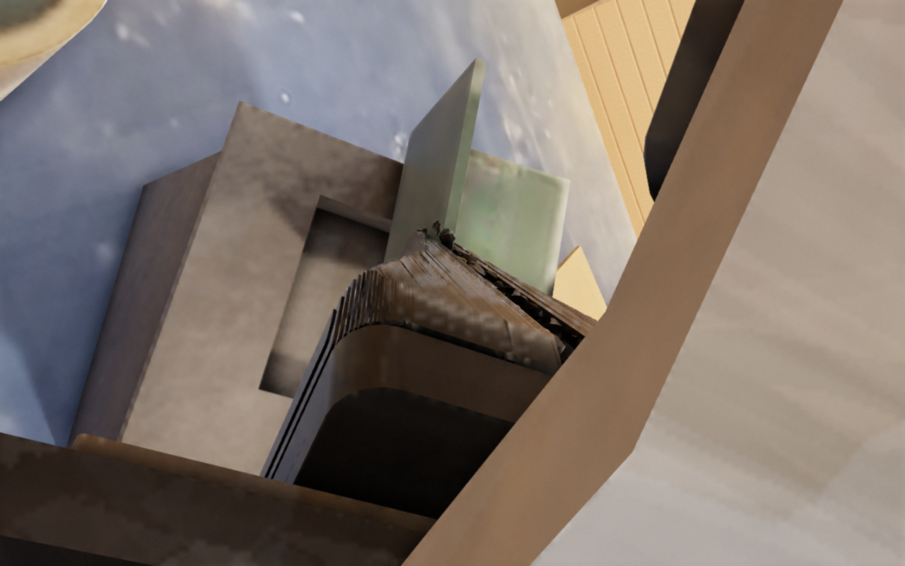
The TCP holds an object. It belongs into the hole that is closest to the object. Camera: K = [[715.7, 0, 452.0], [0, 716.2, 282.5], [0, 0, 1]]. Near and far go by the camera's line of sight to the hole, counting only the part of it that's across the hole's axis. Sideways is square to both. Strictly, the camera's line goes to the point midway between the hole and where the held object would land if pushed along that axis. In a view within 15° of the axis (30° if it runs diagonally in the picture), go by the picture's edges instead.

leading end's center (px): [475, 244]
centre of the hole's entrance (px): [382, 317]
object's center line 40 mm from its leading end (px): [552, 206]
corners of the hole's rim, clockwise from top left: [320, 194], [490, 255], [444, 439], [258, 389]
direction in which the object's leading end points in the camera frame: [-0.34, 0.13, 0.93]
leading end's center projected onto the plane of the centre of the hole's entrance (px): [473, 245]
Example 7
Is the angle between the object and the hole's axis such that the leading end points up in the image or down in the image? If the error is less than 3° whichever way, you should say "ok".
ok
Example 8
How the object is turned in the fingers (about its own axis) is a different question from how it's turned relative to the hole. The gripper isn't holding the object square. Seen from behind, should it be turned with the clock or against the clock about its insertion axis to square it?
It should be turned with the clock.
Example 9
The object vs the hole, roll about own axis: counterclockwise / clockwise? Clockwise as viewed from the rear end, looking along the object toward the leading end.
counterclockwise
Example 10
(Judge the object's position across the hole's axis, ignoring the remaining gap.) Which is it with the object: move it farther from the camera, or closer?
Move it closer to the camera, 28.8 mm.
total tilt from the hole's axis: 1°
